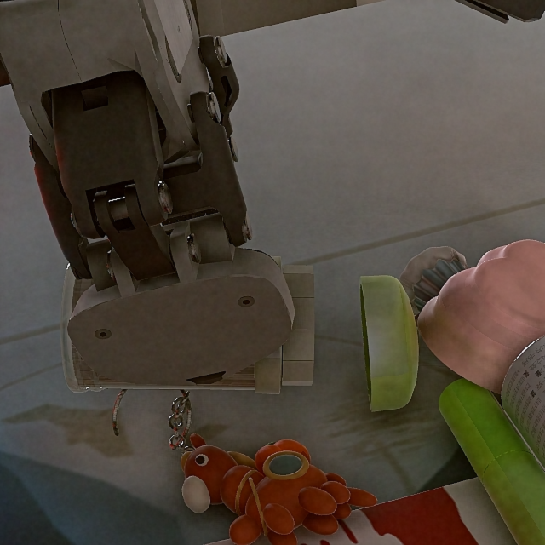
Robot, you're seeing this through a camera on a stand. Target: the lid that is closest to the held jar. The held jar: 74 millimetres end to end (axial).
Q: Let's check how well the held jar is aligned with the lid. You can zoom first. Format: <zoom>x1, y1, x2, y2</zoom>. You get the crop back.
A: <zoom>180, 170, 450, 440</zoom>
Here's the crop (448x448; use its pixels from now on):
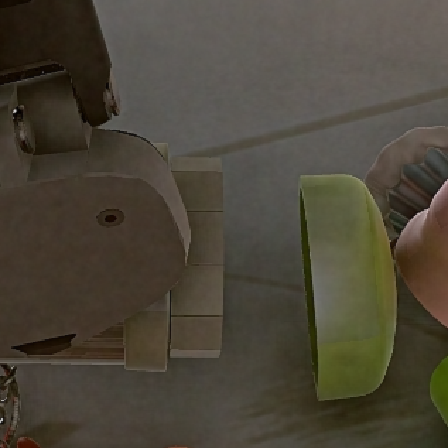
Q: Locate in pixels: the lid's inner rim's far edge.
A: (305, 287)
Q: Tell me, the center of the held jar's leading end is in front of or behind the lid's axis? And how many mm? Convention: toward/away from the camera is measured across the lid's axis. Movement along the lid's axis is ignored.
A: Can't tell exactly from this view: somewhere between 33.0 mm in front and 4.0 mm in front. A closer look or another angle would help.
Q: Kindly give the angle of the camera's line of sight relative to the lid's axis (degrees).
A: 88 degrees
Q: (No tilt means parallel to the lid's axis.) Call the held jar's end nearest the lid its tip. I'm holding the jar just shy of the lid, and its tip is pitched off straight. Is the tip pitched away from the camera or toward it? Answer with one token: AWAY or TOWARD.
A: AWAY
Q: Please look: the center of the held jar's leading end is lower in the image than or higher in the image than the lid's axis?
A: Higher
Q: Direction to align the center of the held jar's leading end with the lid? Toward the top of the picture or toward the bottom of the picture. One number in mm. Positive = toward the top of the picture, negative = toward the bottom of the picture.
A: -7.1
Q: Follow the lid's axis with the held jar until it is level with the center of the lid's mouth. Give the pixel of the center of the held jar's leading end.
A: (307, 250)
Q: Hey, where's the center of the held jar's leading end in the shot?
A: (219, 257)
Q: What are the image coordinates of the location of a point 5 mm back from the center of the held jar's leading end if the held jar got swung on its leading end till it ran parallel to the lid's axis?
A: (193, 259)
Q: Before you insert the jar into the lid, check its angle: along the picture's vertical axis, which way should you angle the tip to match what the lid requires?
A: Up
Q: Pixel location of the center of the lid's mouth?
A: (308, 287)
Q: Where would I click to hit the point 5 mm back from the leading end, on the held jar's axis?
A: (193, 257)
